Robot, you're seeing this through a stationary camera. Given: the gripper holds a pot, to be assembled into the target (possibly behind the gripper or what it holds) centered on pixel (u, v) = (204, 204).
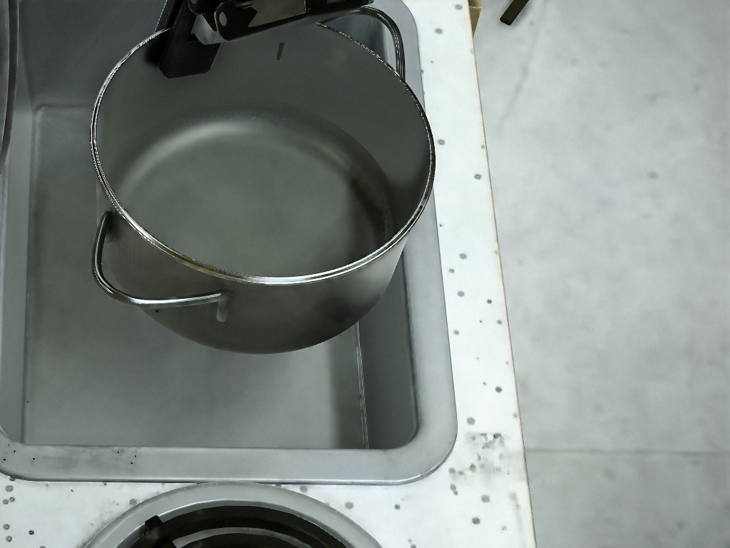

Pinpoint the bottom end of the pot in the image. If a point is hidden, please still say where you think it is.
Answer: [247, 239]

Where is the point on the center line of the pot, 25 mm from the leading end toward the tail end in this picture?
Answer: [254, 200]

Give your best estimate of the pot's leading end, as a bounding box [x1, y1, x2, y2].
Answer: [114, 135, 378, 349]

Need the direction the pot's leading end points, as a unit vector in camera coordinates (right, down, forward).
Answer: [-0.15, 0.58, 0.80]

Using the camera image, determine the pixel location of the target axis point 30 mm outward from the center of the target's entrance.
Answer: [210, 158]

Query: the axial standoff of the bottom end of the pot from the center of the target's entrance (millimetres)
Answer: 8.9

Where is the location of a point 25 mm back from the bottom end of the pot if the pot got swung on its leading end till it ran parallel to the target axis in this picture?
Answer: [253, 200]

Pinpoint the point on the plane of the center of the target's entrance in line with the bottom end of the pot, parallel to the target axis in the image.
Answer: [245, 252]

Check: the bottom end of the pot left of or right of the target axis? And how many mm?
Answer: 18.9 mm right

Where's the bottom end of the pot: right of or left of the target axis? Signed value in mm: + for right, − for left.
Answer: 18.9

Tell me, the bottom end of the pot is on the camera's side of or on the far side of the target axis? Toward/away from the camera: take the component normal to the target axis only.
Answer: Camera's side
